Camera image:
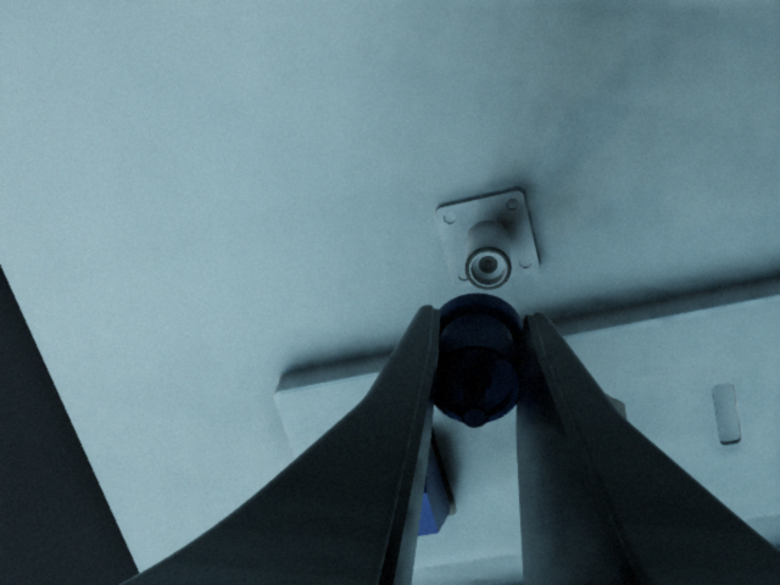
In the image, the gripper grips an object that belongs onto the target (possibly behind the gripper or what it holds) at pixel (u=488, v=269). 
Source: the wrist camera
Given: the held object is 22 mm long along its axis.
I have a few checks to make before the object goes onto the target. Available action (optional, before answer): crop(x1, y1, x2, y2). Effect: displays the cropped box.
crop(320, 140, 620, 440)
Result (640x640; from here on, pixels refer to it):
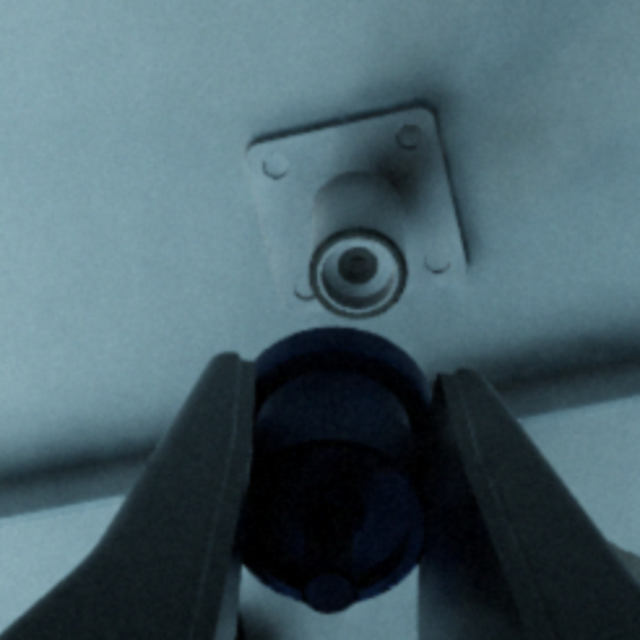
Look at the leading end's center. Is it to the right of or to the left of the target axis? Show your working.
Leading end at (333, 408), target at (357, 275)
Gap along the axis ≈ 26.1 mm
Pushed straight on, it lands at (336, 274)
Its miss has a component of 21.9 px to the left
Scale that way ≈ 11.82 px/mm
Offset = 21.9 / 11.82 = 1.9 mm
So: left
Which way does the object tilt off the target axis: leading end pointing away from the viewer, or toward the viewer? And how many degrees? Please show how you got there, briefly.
If it were straight, the object would be seen about 26° from end-on
It's seen about 32° from end-on
Its tail end leans 32 - 26 = 6° away from the viewer, so its leading end points toward the viewer
So: toward, 6°
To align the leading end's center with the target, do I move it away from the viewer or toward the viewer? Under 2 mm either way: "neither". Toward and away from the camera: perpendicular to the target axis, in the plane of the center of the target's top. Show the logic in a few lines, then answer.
Leading end at (333, 408), target at (357, 275)
Gap along the axis ≈ 26.1 mm
Pushed straight on, it lands at (336, 274)
Its miss has a component of 1.1 px toward the viewer
Scale that way ≈ 10.9 px/mm
Offset = 1.1 / 10.9 = 0.1 mm
So: neither
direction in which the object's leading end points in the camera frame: [0.09, -0.49, 0.87]
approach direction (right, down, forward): [0.09, -0.40, 0.91]
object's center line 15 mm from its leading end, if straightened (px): (331, 507)
